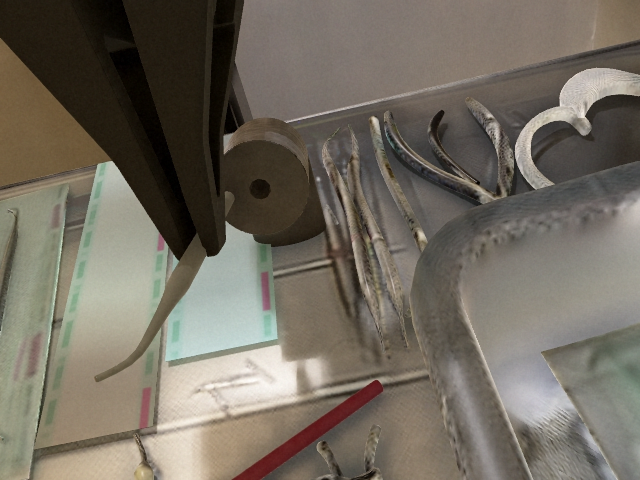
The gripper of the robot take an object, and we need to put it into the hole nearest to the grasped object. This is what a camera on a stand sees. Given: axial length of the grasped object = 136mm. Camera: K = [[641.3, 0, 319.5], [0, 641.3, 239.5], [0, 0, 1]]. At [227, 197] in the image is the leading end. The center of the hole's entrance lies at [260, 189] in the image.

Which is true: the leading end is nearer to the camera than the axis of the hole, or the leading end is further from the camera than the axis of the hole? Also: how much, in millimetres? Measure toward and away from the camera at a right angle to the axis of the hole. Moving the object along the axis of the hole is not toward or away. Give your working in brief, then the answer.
Leading end at [227, 197], hole at [260, 189]
Gap along the axis ≈ 1.9 mm
Pushed straight in, it lands at [228, 196]
Its miss has a component of 16.6 px further from the camera
Scale that way ≈ 2.59 px/mm
Offset = 16.6 / 2.59 = 6.4 mm
Answer: 6.4 mm further

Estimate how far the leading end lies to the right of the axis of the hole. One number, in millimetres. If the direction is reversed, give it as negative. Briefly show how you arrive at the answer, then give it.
Leading end at [227, 197], hole at [260, 189]
Gap along the axis ≈ 1.9 mm
Pushed straight in, it lands at [228, 196]
Its miss has a component of 28.2 px to the left
Scale that way ≈ 2.73 px/mm
Offset = 28.2 / 2.73 = 10.3 mm
Answer: -10.3

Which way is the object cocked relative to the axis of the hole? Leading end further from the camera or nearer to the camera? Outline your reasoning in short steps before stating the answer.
If it were straight, the object would be seen about 18° from end-on
It's seen about 14° from end-on
Its back end leans 18 - 14 = 4° nearer to the camera, so its leading end points further from the camera
Answer: further

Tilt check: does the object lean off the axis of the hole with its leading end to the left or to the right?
right

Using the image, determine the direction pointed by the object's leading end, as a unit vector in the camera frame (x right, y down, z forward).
[-0.02, -0.28, 0.96]

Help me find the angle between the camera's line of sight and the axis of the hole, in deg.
16

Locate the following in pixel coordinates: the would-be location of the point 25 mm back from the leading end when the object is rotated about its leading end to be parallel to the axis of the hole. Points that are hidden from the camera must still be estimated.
[219, 219]

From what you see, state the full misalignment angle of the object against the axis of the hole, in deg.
4
